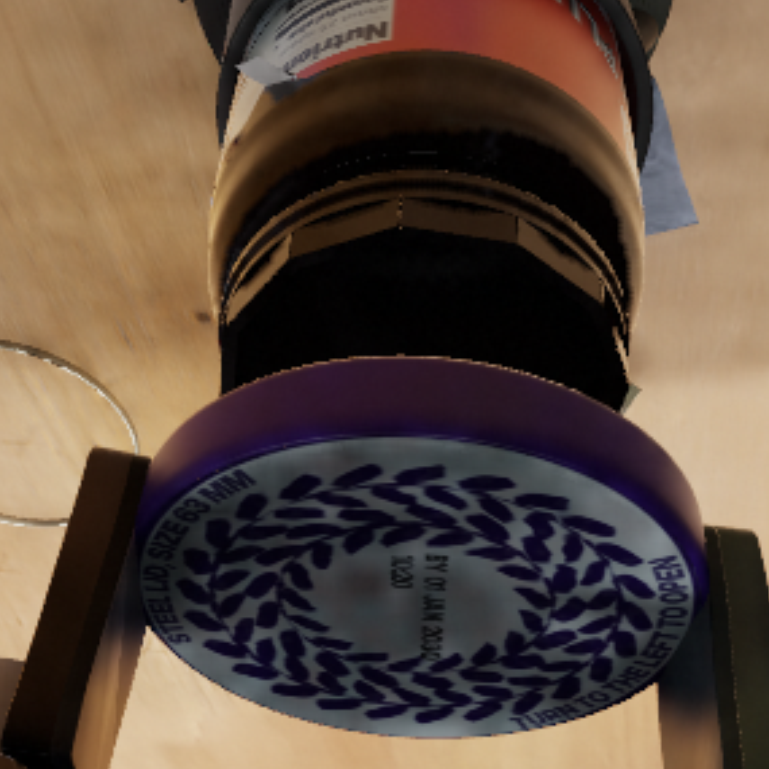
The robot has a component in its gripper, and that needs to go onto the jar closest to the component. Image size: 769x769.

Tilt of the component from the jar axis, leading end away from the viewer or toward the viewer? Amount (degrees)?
toward, 6 degrees
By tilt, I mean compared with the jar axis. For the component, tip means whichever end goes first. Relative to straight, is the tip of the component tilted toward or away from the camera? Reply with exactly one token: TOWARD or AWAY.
TOWARD
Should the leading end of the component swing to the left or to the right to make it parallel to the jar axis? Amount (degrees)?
left, 2 degrees
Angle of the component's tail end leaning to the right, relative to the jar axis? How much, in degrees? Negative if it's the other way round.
-2
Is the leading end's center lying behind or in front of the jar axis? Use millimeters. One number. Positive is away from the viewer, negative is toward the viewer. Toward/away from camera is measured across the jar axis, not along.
-10.0
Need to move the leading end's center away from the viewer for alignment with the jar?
yes
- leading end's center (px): (420, 541)
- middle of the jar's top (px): (422, 396)
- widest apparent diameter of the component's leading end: 560 px
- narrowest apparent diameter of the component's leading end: 321 px
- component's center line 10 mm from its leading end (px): (414, 614)
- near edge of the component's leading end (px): (425, 351)
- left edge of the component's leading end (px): (145, 525)
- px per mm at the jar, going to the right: 6.9
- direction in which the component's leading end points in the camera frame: [0.06, -0.79, 0.60]
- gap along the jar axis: 35.8 mm
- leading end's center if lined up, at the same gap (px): (416, 592)
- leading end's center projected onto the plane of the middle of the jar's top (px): (426, 343)
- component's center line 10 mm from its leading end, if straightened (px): (418, 609)
